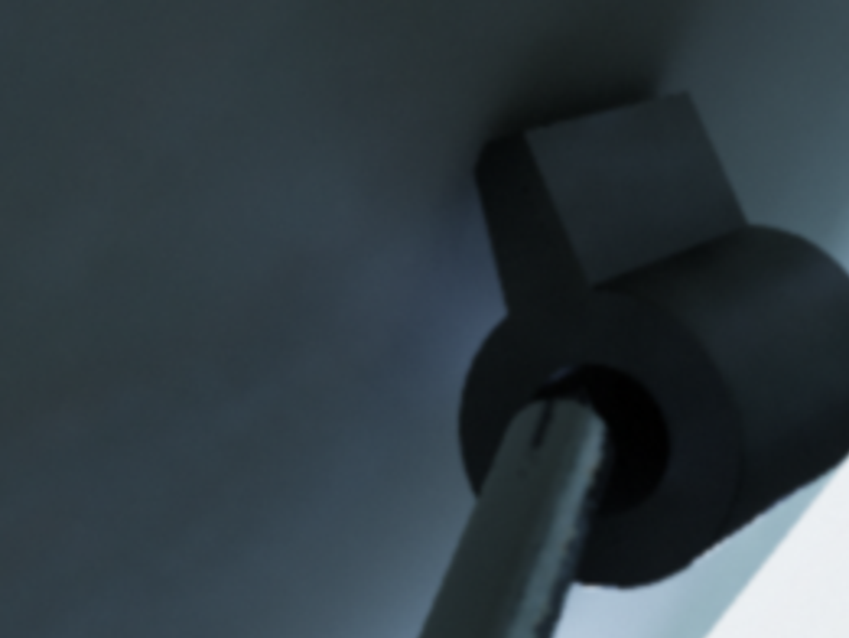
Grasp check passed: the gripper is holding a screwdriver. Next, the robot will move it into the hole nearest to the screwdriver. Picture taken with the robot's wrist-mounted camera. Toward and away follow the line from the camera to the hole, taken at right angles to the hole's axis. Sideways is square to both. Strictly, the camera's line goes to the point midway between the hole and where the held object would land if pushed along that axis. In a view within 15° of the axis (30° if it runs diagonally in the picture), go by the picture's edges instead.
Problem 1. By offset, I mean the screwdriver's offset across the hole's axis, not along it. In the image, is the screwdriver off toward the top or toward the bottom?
Top
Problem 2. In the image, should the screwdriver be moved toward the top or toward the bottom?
Bottom
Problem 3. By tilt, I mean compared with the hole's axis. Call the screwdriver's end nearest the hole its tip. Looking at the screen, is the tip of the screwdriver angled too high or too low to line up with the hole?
Too high
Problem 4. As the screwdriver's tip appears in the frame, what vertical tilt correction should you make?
Tip tilted down
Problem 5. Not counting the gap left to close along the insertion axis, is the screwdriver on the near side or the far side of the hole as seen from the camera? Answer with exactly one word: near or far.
near
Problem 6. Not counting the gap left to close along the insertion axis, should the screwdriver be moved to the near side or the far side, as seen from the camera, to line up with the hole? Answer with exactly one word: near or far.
far
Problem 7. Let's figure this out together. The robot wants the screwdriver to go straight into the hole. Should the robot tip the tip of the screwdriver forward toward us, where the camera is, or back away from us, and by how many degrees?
Forward toward us, 7 degrees.
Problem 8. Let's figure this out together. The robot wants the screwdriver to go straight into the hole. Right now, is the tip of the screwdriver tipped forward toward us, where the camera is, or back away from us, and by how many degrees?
Back away from us, 7 degrees.
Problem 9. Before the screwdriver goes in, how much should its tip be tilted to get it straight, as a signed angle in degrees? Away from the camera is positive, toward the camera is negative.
-7°
